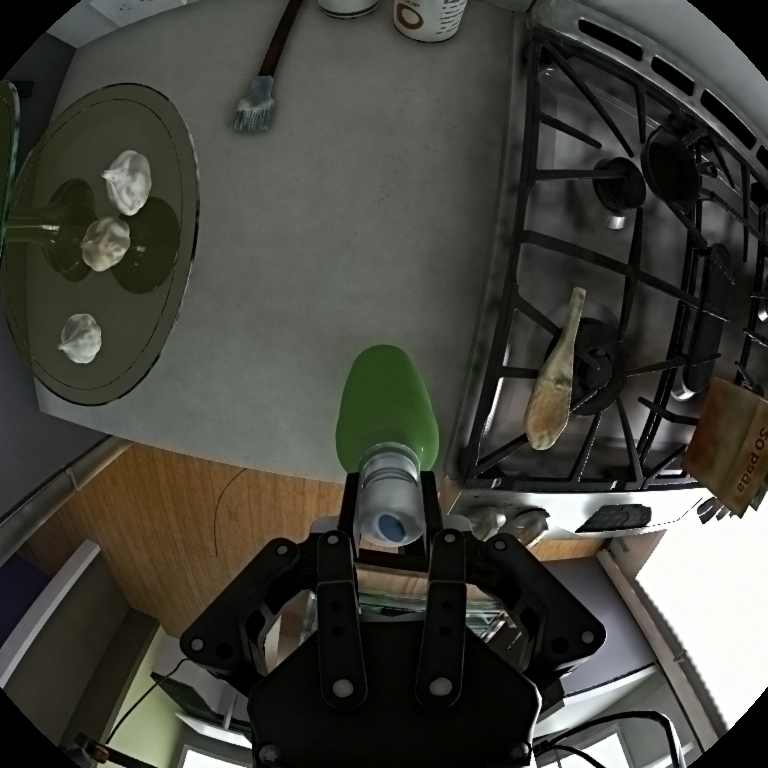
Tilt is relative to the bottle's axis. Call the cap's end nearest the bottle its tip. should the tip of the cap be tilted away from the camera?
yes

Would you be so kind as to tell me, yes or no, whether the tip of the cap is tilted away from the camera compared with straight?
No

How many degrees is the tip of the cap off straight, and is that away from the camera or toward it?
8°, toward the camera
